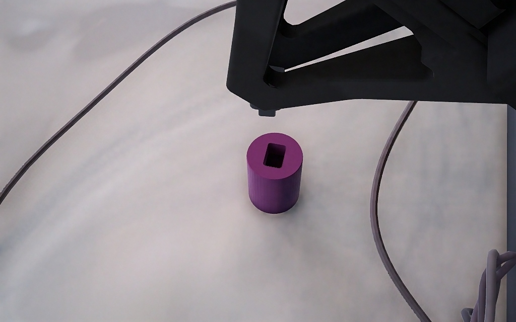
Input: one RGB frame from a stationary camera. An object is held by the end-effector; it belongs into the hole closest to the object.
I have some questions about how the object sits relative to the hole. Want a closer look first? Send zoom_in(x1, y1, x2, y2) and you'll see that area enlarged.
zoom_in(210, 100, 330, 220)
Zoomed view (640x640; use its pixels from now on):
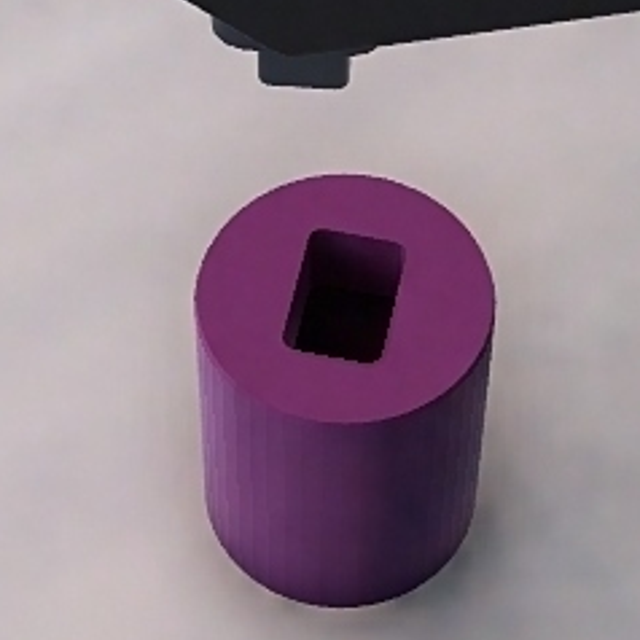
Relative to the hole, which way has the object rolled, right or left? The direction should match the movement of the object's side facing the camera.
right
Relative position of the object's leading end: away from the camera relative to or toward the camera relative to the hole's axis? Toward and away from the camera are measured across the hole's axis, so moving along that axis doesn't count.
away
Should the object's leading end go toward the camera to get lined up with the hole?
yes
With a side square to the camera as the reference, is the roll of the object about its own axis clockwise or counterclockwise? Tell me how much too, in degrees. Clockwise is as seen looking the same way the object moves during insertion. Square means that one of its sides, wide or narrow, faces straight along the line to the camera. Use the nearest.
clockwise, 6°
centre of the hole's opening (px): x=344, y=295
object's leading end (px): x=308, y=31
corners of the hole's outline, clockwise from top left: x=311, y=226, x=409, y=244, x=379, y=365, x=279, y=346
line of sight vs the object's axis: 39°
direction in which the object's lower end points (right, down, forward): [0.02, 0.55, 0.84]
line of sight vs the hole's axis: 33°
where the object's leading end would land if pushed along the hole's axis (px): x=308, y=252
